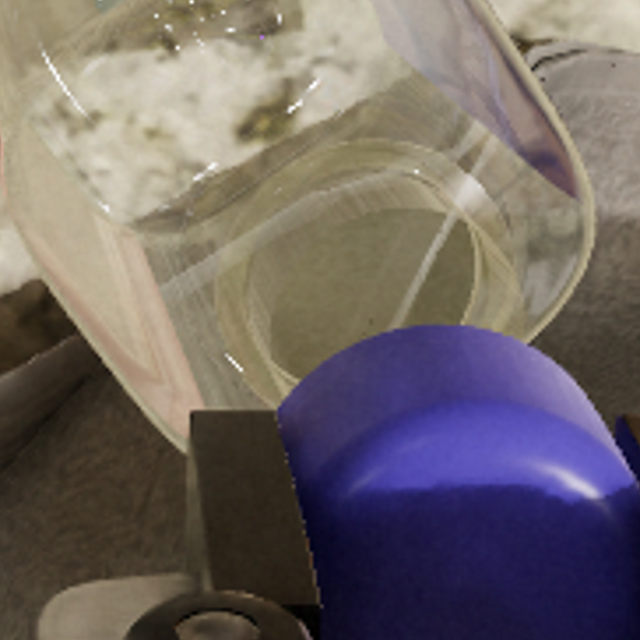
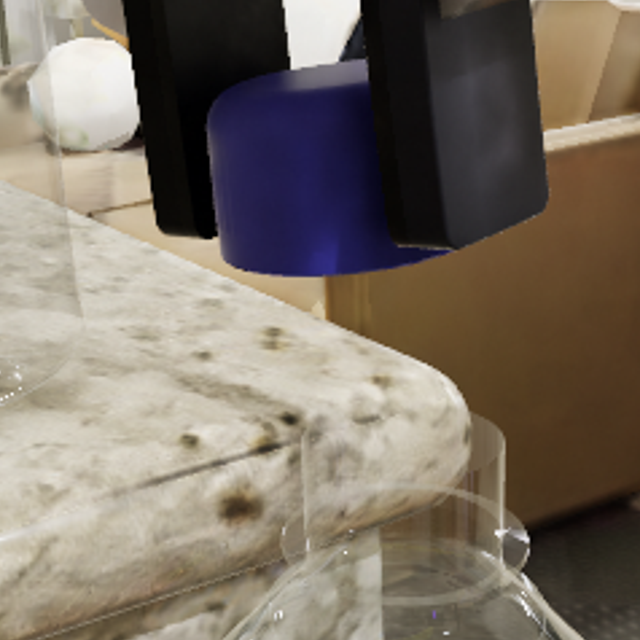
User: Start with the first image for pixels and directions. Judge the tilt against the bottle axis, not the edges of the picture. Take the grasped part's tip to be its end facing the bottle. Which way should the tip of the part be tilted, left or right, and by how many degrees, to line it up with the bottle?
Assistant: Left, 3.8 degrees
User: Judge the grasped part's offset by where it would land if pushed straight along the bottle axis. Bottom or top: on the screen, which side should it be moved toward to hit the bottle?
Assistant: top
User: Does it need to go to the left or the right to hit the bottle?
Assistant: right
